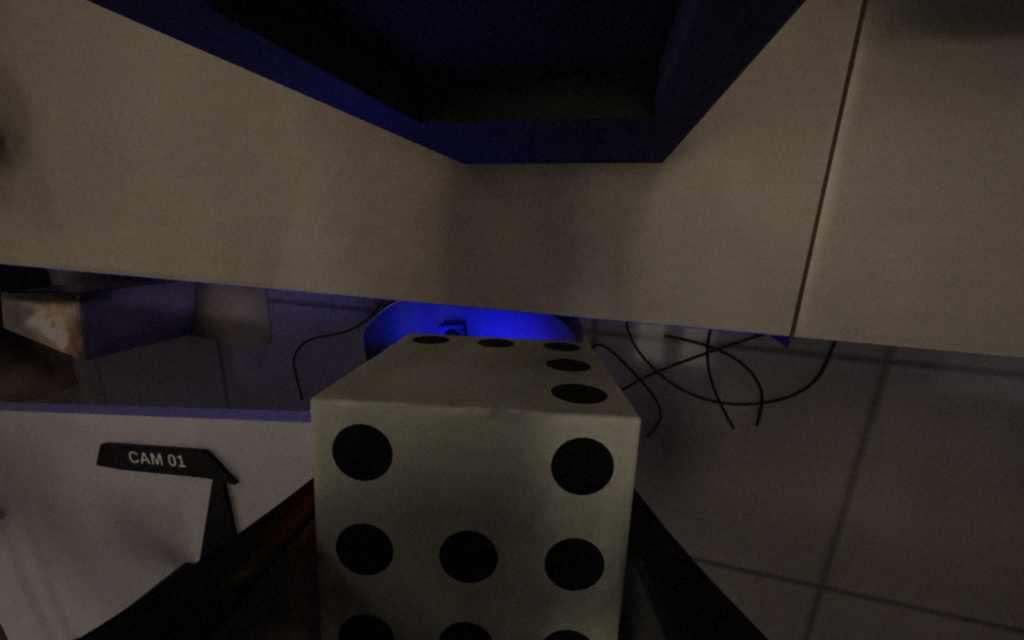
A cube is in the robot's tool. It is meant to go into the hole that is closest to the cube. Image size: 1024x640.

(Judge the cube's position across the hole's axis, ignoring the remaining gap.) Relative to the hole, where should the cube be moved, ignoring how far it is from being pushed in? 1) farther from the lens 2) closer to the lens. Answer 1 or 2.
2

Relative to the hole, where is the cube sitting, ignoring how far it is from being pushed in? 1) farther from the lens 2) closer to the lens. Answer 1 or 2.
1

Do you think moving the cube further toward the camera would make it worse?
No

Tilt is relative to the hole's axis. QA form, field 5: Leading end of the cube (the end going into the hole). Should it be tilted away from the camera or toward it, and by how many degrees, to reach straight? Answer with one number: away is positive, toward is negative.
-4°

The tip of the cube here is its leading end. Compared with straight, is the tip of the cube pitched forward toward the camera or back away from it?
The tip is pitched back away from the camera.

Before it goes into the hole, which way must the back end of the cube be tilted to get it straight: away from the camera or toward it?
The back end must be tilted 4° away from the camera.
